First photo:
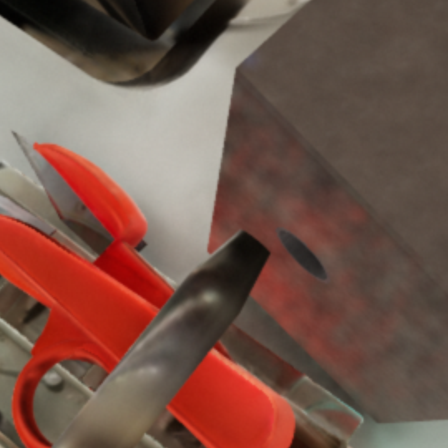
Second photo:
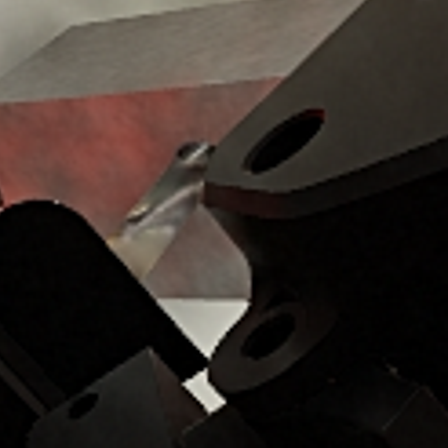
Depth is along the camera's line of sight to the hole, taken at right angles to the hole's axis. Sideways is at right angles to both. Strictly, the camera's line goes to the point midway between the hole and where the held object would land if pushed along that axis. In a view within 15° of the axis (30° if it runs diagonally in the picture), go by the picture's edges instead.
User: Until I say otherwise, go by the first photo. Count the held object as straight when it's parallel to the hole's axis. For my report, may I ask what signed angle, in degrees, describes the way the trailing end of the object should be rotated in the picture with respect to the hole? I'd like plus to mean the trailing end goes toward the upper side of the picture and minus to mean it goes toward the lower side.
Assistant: +8°
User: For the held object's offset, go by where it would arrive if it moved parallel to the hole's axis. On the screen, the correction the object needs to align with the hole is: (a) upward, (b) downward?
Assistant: (b) downward
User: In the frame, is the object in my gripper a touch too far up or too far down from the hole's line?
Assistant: up
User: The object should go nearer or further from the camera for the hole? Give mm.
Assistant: Further, 7.2 mm.
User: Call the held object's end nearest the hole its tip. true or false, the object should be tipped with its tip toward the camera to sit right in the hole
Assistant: false
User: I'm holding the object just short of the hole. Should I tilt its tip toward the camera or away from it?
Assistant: Away from the camera.
